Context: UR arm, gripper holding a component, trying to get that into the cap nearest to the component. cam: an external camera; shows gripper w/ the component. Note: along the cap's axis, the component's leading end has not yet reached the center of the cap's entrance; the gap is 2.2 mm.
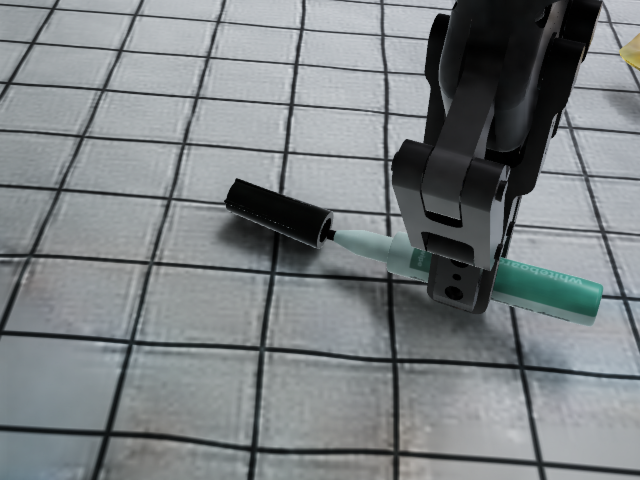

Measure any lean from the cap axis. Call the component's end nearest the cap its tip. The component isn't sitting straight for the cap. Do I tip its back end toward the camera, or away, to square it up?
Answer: Away

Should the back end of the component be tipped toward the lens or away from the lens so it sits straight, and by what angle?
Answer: Away from the lens, 5°

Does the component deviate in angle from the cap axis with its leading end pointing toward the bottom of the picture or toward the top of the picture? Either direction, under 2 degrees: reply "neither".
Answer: Down

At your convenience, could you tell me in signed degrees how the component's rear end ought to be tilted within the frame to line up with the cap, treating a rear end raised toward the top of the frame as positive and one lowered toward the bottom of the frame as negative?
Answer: -6°

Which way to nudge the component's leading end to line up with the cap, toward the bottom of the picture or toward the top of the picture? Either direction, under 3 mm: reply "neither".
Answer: neither
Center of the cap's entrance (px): [325, 230]
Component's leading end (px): [328, 234]
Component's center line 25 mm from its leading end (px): [388, 250]
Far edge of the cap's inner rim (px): [328, 231]
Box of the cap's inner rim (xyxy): [319, 218, 330, 242]
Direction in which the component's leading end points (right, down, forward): [-0.91, -0.25, 0.34]
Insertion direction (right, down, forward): [-0.90, -0.35, 0.26]
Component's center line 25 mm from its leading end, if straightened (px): [387, 256]
